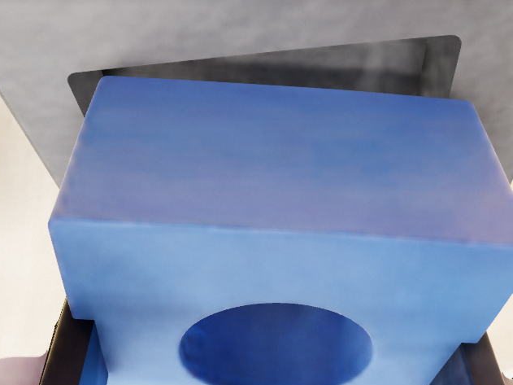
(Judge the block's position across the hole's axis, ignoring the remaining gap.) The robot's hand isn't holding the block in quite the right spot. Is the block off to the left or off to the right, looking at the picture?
It's off to the left.

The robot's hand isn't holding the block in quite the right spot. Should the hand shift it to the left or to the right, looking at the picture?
It should shift it to the right.

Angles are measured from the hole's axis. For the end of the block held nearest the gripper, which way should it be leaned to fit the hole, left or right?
right

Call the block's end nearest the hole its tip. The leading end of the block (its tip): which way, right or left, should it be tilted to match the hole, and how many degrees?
Left, 3°

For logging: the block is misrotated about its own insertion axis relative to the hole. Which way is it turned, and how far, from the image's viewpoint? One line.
clockwise 9 degrees

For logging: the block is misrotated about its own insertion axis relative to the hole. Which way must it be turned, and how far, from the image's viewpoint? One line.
counterclockwise 9 degrees

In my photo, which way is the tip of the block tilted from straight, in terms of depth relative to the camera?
Away from the camera

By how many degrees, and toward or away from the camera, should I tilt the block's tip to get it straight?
8 degrees, toward the camera.

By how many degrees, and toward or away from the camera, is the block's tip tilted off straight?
8 degrees, away from the camera.

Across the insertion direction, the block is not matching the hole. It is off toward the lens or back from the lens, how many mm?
Back from the lens, 2 mm.

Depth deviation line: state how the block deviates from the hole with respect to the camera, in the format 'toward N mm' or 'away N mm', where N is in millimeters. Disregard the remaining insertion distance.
away 2 mm
